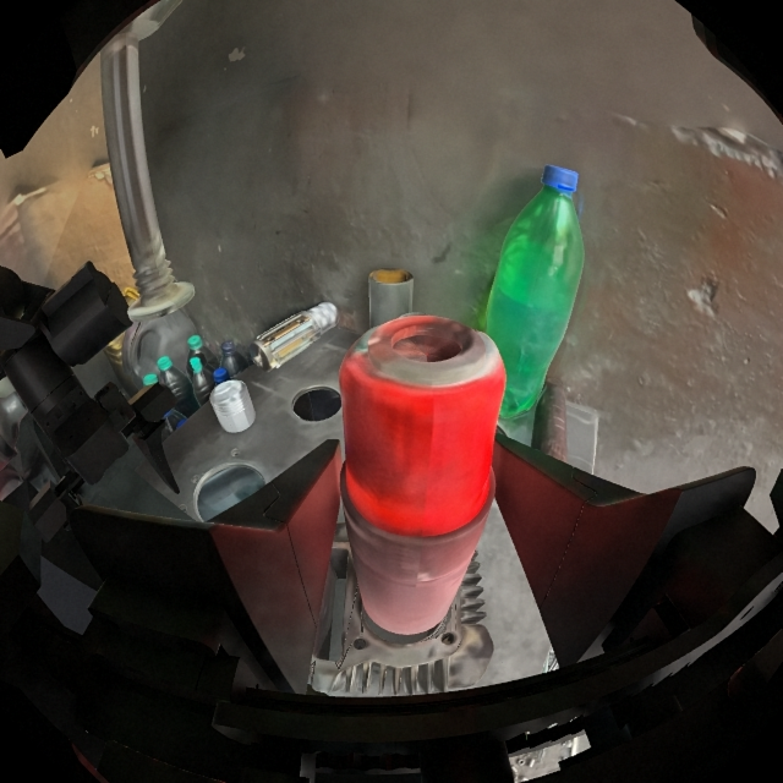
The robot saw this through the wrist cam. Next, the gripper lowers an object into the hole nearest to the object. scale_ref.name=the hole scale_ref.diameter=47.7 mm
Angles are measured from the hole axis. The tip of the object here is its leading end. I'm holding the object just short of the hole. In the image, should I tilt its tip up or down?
Up

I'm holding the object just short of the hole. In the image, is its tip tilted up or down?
Down

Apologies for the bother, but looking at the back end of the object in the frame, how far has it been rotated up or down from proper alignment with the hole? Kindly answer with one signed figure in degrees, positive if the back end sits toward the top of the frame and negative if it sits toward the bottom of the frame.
+7°
